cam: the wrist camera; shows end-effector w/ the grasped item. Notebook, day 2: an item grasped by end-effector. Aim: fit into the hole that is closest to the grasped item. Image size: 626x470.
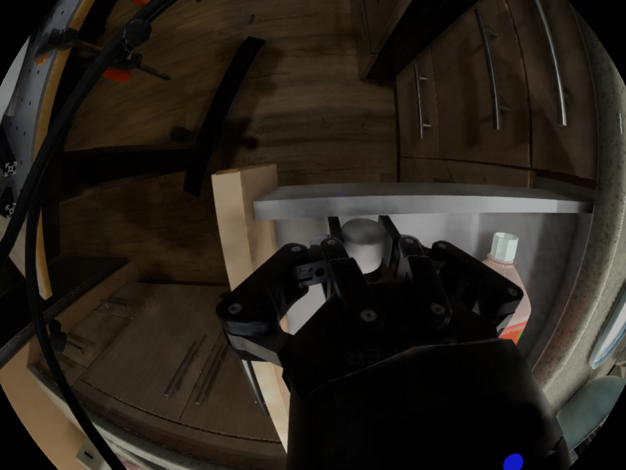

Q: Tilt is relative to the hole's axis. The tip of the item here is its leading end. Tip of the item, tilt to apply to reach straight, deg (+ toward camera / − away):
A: -10°
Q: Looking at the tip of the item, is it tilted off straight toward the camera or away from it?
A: Toward
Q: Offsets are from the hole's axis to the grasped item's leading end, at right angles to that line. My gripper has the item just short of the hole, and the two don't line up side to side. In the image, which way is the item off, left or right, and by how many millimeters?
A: Left, 3 mm
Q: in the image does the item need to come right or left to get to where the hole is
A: right
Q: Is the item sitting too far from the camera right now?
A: Yes
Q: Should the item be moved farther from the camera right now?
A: No
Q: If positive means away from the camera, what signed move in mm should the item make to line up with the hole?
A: -3 mm
